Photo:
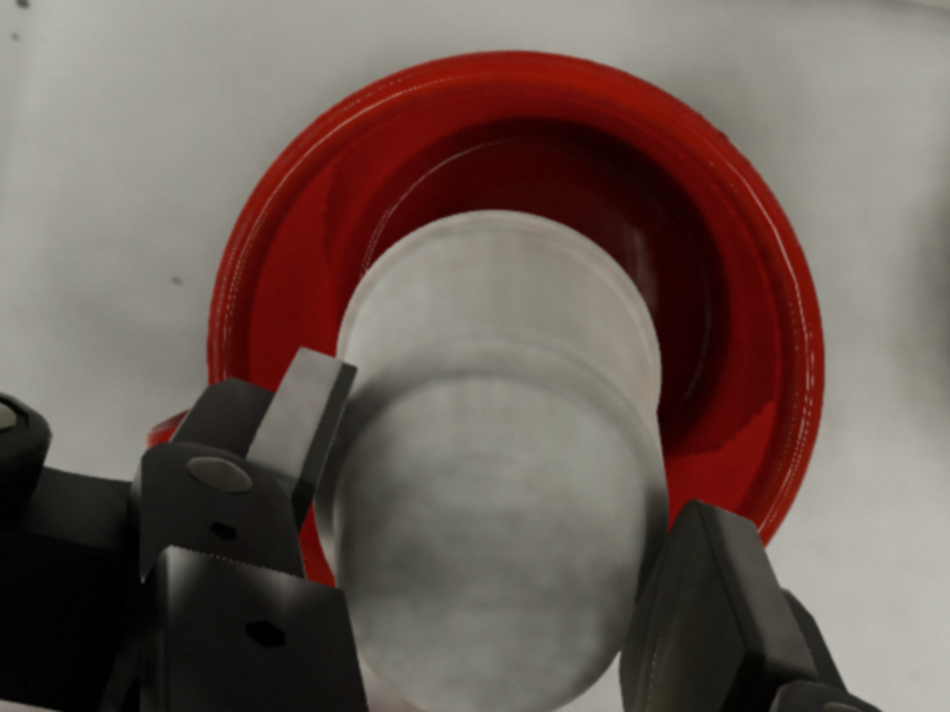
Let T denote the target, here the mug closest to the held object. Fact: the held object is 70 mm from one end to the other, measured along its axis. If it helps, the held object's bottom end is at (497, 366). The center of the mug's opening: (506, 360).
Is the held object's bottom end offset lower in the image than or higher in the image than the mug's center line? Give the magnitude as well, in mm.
0.5 mm higher
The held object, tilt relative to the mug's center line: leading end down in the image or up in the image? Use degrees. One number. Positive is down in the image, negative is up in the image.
-11
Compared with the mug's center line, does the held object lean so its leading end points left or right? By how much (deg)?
3 degrees left
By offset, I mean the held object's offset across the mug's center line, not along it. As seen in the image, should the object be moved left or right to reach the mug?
Right
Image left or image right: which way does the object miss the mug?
Image left
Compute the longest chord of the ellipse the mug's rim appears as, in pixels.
567
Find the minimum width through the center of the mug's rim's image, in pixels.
549
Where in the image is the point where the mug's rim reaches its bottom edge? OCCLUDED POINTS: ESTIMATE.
(505, 639)
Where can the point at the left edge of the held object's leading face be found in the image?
(336, 365)
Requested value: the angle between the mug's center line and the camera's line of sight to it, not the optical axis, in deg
9
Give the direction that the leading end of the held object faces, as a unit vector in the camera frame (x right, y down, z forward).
[0.10, -0.20, 0.97]
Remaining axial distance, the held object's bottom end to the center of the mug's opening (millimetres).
Unclear when looking along the axis: probably 4 to 27 mm. A side view would help.
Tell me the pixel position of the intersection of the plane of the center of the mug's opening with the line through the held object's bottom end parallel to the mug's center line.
(502, 356)
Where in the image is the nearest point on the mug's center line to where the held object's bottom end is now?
(501, 369)
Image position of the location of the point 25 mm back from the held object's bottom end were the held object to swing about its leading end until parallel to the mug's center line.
(482, 395)
